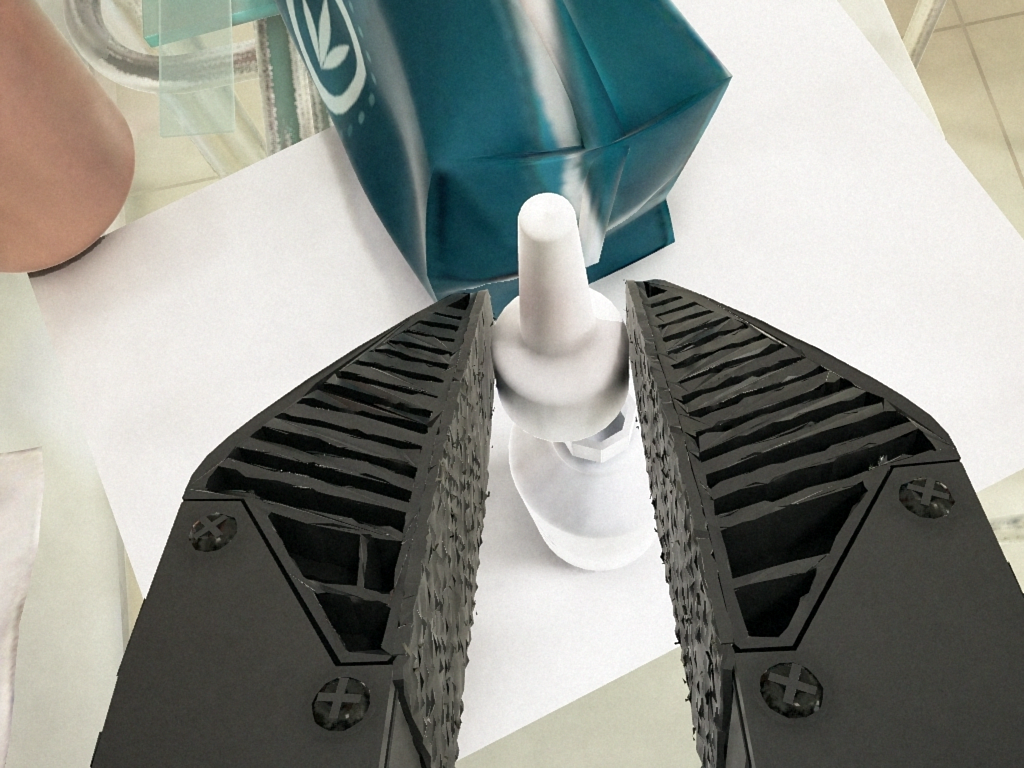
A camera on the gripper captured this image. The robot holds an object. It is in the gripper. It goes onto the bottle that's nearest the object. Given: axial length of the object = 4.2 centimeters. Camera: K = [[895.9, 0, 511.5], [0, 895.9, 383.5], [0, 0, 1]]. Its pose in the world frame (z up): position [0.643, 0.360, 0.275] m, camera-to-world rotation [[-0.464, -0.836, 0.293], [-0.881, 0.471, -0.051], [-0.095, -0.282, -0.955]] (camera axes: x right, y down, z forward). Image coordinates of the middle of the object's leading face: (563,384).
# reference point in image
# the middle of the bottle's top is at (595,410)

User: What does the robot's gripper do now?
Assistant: Swing the object's top 9° down in the image, pivoting on its bottom. Move the object 4.7 mm right and 3.6 mm up in the image. Then slide it straight on.
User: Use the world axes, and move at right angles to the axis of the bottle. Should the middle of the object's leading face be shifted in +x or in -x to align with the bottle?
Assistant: +x
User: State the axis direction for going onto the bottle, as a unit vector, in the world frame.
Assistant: [0.00, 0.00, -1.00]
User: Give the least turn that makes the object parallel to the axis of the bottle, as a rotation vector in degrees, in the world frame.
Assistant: [-4, -8, 0]
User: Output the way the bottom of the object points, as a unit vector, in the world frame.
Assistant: [-0.14, 0.07, -0.99]
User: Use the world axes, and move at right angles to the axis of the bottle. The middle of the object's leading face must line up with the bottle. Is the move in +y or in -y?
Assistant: -y
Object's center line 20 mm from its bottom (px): (556,316)
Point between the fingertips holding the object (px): (558,308)
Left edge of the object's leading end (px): (497,386)
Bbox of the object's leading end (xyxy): [498, 327, 629, 444]
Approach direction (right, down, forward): [0.10, 0.28, 0.95]
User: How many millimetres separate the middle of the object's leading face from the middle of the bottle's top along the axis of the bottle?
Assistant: Hard to tell from nearly end-on: probably 19 to 37 mm. A look from the side would help.
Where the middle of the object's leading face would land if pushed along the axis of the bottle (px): (569,430)
